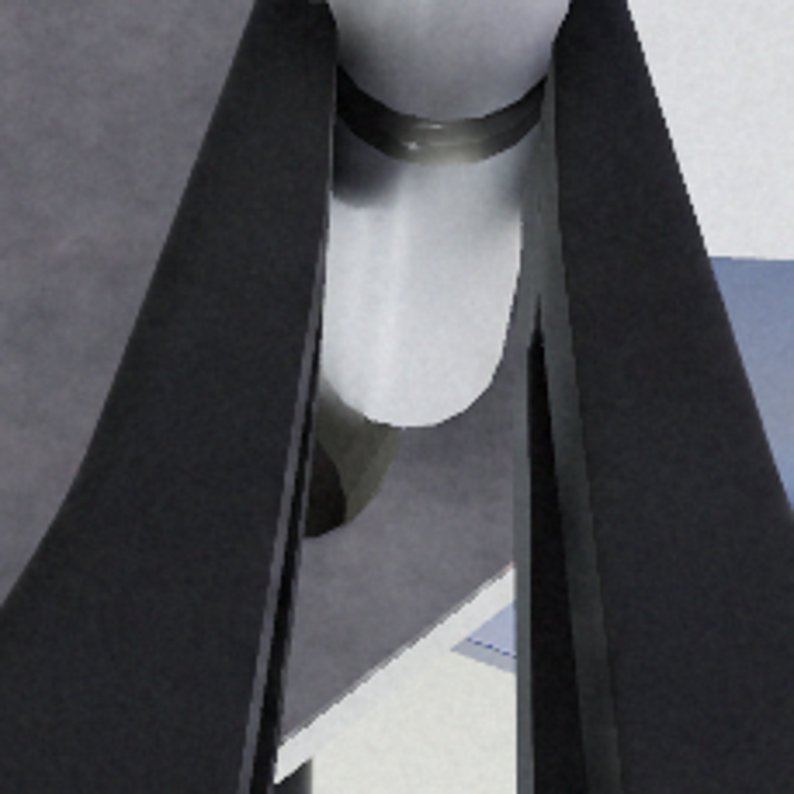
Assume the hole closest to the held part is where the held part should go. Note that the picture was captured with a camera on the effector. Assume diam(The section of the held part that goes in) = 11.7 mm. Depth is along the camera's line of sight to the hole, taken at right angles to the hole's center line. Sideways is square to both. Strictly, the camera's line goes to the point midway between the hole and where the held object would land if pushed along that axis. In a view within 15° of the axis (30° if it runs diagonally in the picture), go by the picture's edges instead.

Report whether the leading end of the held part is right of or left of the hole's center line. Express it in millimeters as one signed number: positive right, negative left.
4.3
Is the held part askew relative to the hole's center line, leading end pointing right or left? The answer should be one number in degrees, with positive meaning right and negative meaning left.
9
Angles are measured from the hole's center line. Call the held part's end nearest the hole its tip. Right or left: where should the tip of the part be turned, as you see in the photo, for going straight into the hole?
left
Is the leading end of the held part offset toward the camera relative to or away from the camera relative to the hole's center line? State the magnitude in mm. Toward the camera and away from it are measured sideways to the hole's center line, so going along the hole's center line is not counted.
2.2 mm away
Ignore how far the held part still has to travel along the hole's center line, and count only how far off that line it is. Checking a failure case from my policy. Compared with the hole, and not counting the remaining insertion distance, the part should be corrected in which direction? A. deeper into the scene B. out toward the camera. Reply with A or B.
B
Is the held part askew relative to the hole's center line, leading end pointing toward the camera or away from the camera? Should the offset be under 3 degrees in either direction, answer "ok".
ok
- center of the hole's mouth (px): (286, 424)
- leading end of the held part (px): (409, 335)
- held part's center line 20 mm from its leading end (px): (422, 199)
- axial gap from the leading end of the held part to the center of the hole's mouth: 20.8 mm
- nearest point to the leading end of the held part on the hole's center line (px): (330, 333)
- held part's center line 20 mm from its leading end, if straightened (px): (470, 227)
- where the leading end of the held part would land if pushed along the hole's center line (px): (357, 425)
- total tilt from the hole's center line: 9 degrees
